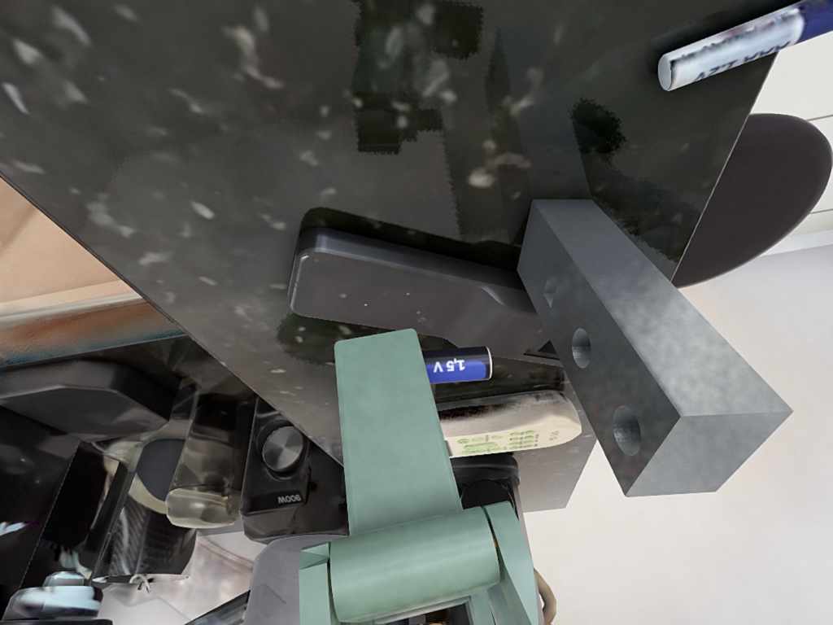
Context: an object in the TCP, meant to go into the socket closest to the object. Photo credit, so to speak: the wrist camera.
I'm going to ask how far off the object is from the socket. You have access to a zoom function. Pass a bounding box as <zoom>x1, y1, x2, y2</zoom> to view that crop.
<zoom>370, 230, 630, 490</zoom>
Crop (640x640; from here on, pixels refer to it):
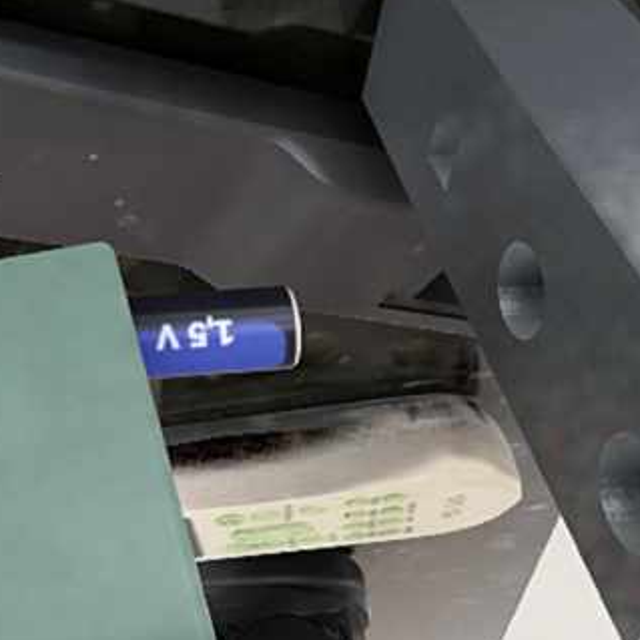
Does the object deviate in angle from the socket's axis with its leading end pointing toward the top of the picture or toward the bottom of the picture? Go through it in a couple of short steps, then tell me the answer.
Leading end at (294, 326)
10 mm back along its center line: (214, 332)
If it were straight, that would be at (214, 328)
The difference has a component of 3.4 px toward the bottom of the picture
At about 8.13 px/mm, that's 3.4 / 8.13 = 0.4 mm
Its tail end leans asin(0.4 / 10) = 2° that way, so its leading end points toward the top of the picture
Answer: up
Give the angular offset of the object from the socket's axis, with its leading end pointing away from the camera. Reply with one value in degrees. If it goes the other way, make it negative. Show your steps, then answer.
If it were straight, the object would be seen about 76° from end-on
It's seen about 78° from end-on
Its tail end leans 78 - 76 = 2° further from the camera, so its leading end points nearer to the camera
Answer: -2
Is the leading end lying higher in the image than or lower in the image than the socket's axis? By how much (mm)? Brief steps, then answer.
Leading end at (294, 326), socket at (520, 290)
Gap along the axis ≈ 28.8 mm
Pushed straight in, it lands at (517, 319)
Its miss has a component of 28.3 px toward the bottom of the picture
Scale that way ≈ 7.97 px/mm
Offset = 28.3 / 7.97 = 3.6 mm
Answer: lower, 3.6 mm
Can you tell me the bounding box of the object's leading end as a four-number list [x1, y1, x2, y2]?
[285, 284, 303, 367]
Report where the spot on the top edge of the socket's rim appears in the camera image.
(516, 241)
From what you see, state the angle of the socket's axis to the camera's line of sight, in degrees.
64°
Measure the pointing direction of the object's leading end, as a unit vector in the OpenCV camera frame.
[1.00, -0.07, 0.04]
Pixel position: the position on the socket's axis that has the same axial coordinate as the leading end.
(295, 297)
